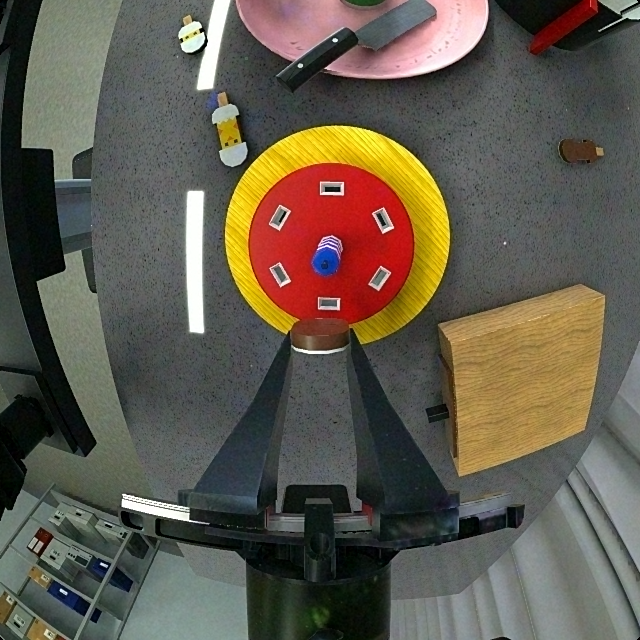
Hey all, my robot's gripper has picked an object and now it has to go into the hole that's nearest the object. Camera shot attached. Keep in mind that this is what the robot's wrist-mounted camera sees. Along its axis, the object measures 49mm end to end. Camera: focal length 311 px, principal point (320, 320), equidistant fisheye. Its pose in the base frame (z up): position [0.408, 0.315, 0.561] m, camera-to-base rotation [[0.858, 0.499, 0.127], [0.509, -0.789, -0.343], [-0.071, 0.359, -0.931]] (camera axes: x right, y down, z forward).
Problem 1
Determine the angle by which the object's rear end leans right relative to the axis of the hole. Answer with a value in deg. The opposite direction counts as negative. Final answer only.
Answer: 0
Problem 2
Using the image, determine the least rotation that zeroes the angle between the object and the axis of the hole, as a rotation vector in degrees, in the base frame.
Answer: [8, 3, 0]
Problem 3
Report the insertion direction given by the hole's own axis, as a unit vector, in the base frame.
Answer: [0.00, 0.00, -1.00]
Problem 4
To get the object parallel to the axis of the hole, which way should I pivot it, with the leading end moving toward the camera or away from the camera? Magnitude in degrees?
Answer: toward, 9°
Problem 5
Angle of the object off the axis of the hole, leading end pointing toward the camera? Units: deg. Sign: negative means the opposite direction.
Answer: -9
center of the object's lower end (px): (323, 319)
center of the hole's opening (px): (328, 303)
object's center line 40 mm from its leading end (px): (319, 338)
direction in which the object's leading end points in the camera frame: [0.04, -0.21, 0.98]
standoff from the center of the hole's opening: 26.6 mm
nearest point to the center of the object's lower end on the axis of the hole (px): (326, 318)
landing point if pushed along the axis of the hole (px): (325, 304)
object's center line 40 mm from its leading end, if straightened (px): (317, 351)
